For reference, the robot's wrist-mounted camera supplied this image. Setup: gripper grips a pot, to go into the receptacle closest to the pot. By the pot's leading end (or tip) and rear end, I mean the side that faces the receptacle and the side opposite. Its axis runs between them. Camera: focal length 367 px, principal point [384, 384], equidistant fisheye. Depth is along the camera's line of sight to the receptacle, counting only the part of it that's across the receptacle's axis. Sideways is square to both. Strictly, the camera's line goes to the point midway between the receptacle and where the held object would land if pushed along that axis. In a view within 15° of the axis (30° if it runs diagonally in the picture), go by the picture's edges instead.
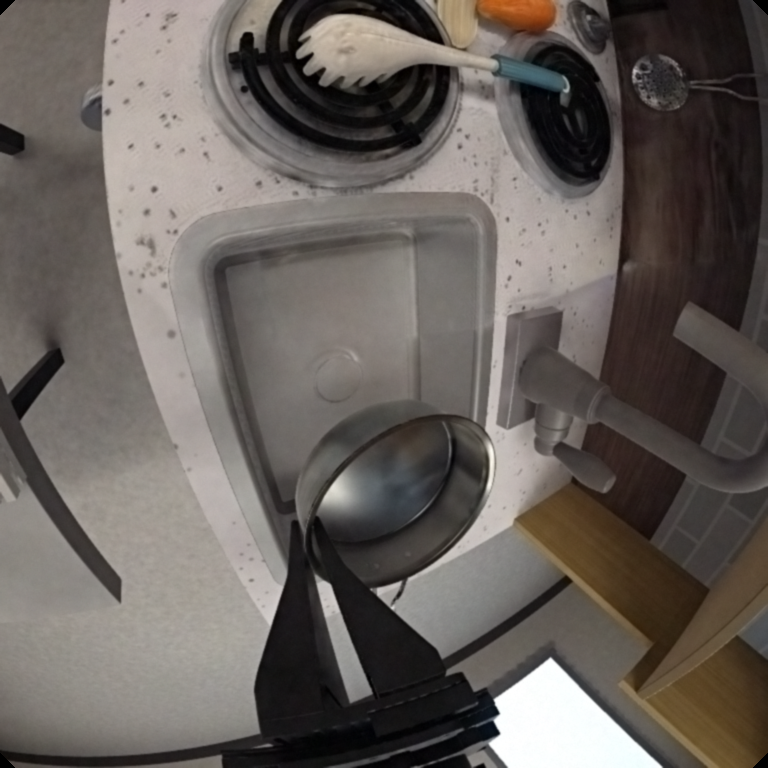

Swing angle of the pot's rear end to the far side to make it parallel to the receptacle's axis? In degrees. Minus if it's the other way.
1
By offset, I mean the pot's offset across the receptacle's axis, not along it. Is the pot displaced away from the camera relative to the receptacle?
No
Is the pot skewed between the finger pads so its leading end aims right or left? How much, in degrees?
11 degrees left
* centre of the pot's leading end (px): [380, 478]
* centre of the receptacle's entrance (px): [376, 425]
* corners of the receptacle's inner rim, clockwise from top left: [192, 244], [484, 212], [466, 508], [294, 582]
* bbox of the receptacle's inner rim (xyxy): [192, 212, 484, 582]
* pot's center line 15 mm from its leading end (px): [395, 496]
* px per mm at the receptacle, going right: 1.6
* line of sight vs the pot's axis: 47 degrees
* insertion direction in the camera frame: [-0.46, -0.39, 0.80]
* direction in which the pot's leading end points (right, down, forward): [-0.47, -0.37, 0.80]
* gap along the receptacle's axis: 49 mm
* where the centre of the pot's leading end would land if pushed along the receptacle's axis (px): [342, 429]
